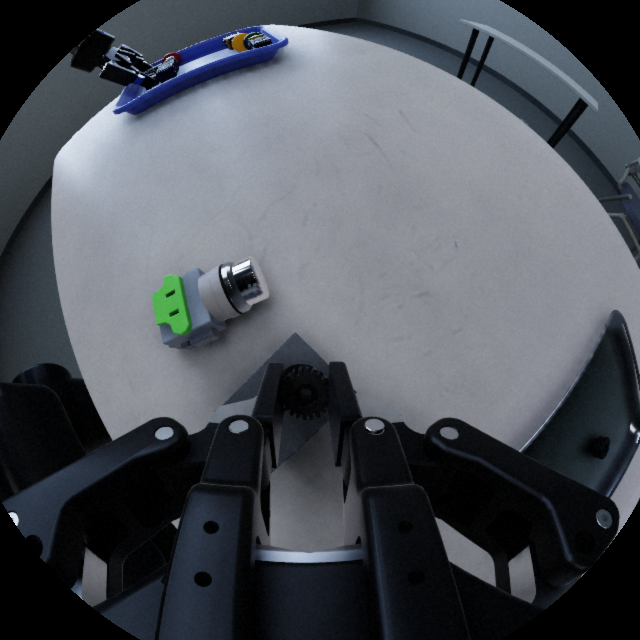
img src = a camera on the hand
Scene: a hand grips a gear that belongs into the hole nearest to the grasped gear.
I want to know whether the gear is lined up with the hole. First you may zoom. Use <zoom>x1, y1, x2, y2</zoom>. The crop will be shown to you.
<zoom>230, 320, 360, 450</zoom>
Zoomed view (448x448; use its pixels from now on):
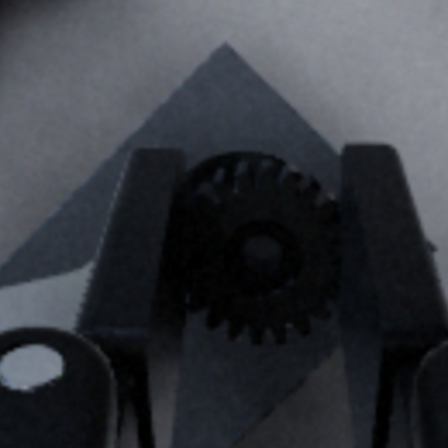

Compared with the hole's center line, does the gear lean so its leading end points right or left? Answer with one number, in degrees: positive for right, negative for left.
-5

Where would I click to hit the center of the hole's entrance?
x=243, y=235

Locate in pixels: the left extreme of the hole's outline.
x=159, y=233

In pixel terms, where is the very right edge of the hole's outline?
x=329, y=236

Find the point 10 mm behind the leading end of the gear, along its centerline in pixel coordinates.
x=262, y=255

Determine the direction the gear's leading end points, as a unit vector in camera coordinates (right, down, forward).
[-0.05, 0.11, 0.99]

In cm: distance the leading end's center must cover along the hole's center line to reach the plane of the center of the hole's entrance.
Unclear when looking along the axis: roughly 0.00 to 1.20 cm. A look from the side would help.

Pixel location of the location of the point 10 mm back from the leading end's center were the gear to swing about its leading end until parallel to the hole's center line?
x=255, y=247

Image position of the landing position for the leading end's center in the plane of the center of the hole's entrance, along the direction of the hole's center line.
x=265, y=238

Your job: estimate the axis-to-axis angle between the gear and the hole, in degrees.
7°
